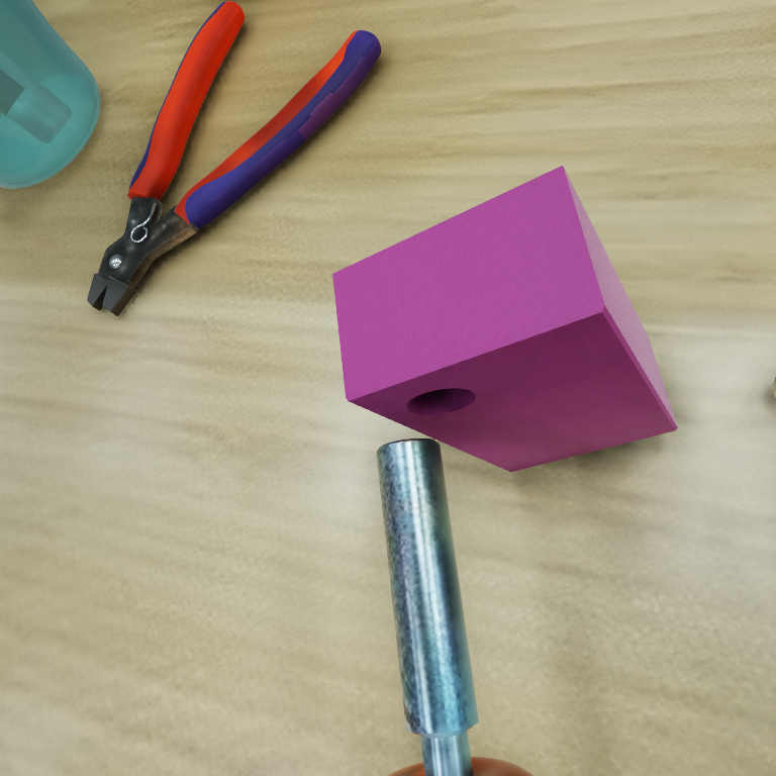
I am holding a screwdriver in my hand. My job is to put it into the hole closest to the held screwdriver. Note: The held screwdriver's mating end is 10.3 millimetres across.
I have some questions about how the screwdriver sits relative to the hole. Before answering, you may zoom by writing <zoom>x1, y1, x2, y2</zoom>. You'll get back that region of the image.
<zoom>200, 320, 540, 660</zoom>
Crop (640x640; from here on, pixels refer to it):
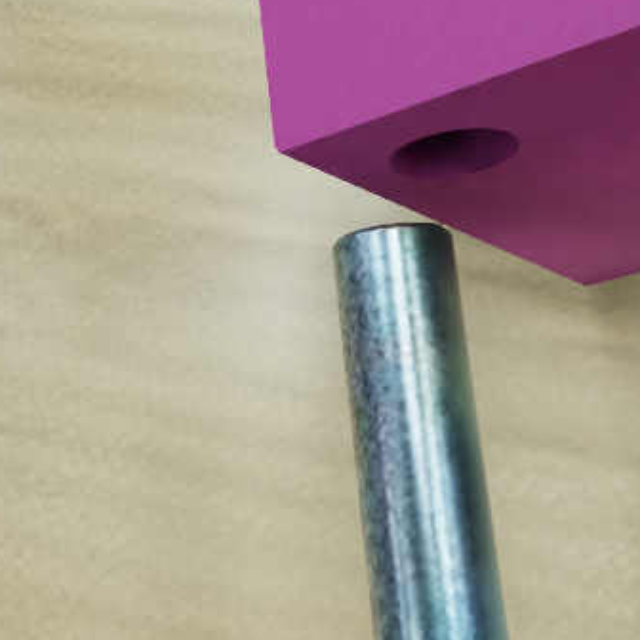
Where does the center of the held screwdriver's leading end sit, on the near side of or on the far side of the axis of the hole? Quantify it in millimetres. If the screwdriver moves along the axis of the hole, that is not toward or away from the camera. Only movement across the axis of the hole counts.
3 mm to the far side
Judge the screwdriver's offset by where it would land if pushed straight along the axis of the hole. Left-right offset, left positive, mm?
6 mm
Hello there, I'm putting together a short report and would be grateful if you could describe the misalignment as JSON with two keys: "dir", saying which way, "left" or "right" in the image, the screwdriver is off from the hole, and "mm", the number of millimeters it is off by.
{"dir": "left", "mm": 6}
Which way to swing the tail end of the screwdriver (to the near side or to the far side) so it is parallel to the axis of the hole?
near side
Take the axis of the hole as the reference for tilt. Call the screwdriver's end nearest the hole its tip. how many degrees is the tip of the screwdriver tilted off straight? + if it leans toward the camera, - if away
+4°
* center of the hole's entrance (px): (454, 154)
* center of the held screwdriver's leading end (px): (391, 236)
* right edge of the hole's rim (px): (520, 144)
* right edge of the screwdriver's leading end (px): (451, 228)
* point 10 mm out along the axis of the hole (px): (473, 269)
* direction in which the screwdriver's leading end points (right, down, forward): [-0.11, -0.94, 0.31]
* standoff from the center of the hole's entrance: 5 mm
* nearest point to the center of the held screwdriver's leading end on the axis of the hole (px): (464, 213)
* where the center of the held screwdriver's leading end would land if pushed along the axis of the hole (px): (382, 178)
